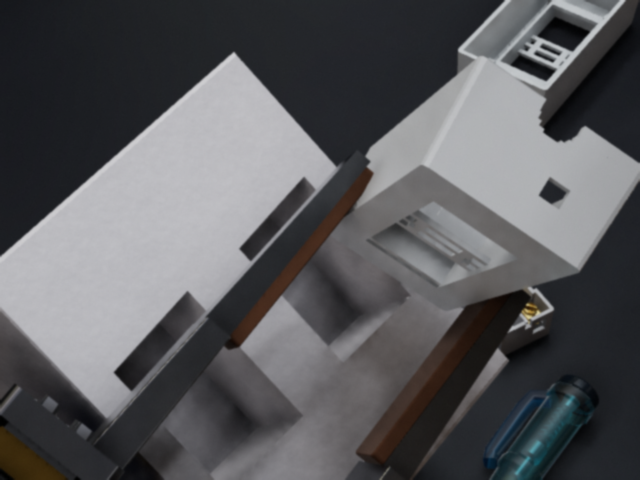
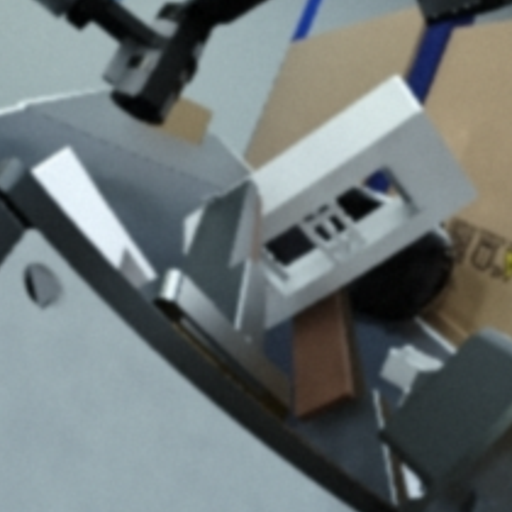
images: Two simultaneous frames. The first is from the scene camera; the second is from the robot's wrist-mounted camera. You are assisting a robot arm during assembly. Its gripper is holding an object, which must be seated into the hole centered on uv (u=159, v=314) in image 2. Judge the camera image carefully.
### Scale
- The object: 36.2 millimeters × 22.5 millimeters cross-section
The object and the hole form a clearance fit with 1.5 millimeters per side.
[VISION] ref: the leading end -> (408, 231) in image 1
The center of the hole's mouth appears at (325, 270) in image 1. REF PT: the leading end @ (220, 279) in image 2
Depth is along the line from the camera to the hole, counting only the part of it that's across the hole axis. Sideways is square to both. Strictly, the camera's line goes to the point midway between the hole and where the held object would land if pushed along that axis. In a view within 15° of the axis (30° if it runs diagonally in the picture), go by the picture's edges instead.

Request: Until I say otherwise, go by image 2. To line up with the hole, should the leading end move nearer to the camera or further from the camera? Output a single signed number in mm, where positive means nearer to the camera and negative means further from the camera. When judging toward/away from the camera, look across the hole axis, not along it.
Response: +14.7

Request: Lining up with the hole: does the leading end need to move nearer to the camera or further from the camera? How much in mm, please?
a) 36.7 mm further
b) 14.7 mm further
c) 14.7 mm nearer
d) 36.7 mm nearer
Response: c

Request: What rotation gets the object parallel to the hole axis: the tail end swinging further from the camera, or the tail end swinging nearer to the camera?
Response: further

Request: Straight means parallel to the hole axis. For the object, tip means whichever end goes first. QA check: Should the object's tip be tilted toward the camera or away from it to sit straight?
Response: The tip should be tilted 13° toward the camera.

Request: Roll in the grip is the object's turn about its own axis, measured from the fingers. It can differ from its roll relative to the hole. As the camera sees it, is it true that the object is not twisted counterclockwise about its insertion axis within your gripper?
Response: No

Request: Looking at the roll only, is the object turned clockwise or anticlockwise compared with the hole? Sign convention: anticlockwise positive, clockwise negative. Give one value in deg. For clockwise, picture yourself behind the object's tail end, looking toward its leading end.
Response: +13
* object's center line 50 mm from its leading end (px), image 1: (481, 193)
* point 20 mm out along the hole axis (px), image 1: (362, 252)
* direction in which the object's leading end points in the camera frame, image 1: [-0.22, 0.14, 0.97]
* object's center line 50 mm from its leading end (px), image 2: (358, 191)
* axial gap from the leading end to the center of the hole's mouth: 17.8 mm
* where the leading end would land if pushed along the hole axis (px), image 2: (171, 307)
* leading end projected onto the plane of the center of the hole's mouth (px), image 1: (374, 248)
